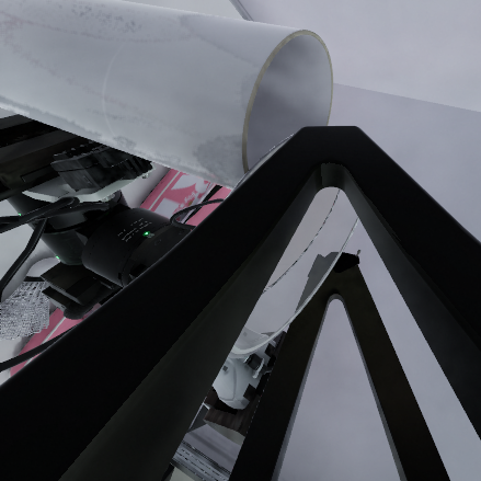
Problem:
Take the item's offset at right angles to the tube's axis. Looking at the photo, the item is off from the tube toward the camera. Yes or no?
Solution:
Yes

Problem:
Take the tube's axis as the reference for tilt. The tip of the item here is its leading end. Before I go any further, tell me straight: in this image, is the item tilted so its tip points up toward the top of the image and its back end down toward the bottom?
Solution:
Yes

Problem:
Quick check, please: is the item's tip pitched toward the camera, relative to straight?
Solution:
No

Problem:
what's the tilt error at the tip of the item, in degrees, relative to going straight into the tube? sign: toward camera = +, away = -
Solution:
-10°

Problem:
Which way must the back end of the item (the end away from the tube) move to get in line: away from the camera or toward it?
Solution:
Away from the camera

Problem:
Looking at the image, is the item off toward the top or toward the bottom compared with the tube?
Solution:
It's off toward the bottom of the image.

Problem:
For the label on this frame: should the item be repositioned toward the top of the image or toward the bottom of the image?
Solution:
Top
